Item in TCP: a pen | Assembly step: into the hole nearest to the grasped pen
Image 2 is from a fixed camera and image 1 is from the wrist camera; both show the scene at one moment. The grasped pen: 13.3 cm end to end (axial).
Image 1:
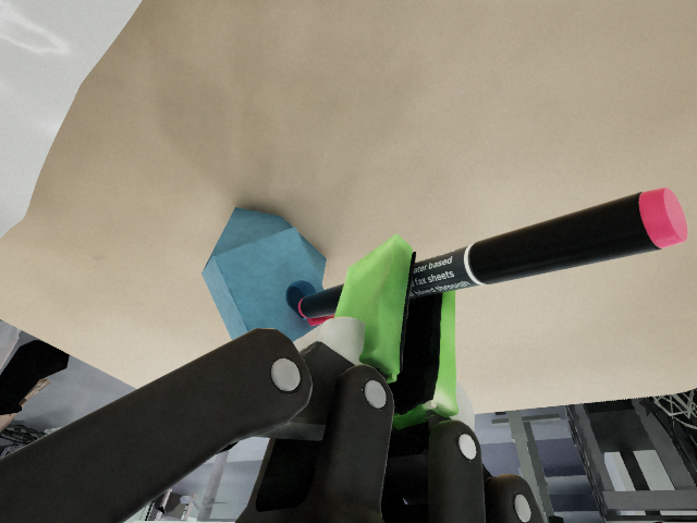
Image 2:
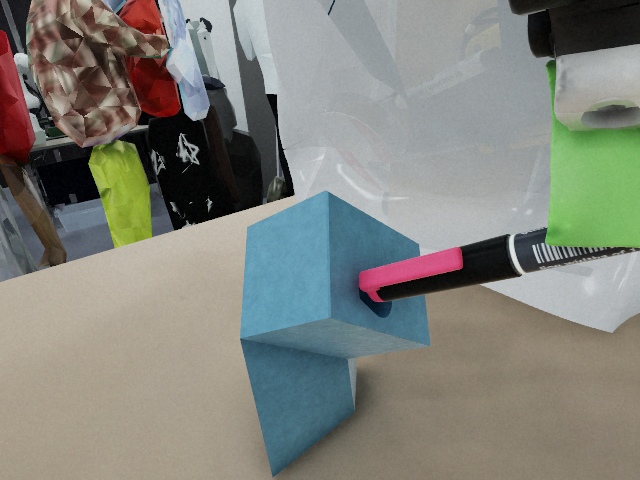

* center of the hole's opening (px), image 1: (303, 299)
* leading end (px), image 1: (309, 310)
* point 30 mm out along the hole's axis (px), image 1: (331, 289)
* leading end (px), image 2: (371, 285)
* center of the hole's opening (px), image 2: (376, 293)
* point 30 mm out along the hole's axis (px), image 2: (461, 271)
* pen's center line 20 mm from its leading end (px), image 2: (426, 272)
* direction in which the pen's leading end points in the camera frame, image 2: [-0.73, 0.25, 0.64]
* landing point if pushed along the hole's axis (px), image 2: (365, 287)
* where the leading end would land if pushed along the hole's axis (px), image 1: (307, 311)
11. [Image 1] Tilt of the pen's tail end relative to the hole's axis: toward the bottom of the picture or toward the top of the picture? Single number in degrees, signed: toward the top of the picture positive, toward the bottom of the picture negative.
-1
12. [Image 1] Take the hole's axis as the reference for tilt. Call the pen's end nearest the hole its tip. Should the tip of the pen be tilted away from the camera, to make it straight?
Yes
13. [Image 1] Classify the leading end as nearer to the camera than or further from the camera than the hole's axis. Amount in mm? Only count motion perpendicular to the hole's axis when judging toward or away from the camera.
0.2 mm further
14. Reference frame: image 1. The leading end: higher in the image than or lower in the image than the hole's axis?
lower
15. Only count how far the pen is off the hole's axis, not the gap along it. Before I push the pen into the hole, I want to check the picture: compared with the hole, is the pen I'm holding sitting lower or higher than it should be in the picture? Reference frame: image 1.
lower
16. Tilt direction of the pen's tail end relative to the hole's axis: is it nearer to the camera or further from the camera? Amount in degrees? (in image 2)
2 degrees nearer
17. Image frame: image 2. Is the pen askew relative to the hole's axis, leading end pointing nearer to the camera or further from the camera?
further
